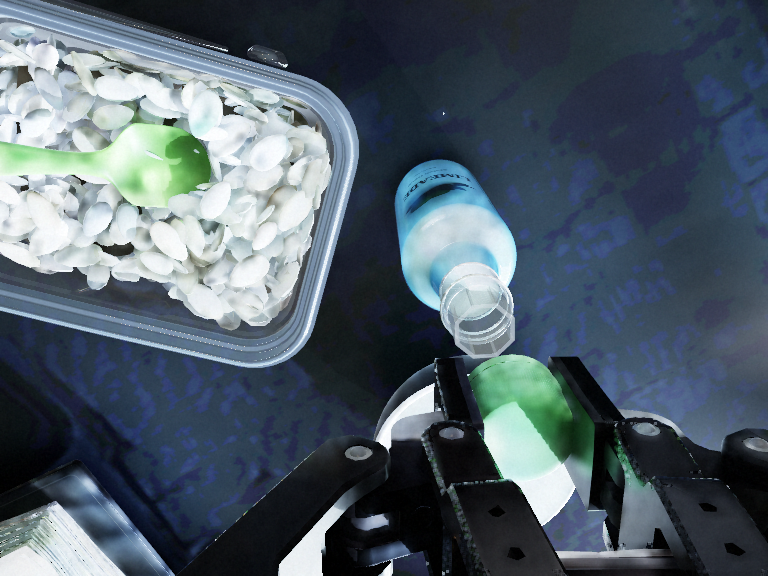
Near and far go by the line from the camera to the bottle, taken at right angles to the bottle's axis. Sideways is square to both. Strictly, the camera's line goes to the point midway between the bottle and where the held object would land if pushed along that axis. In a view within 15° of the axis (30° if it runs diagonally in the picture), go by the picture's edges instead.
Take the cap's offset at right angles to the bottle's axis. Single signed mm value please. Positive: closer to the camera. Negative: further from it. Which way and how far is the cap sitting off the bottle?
3.6
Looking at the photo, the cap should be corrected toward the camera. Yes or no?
No
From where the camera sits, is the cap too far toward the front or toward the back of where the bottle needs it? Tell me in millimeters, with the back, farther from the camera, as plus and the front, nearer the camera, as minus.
-3.6 mm
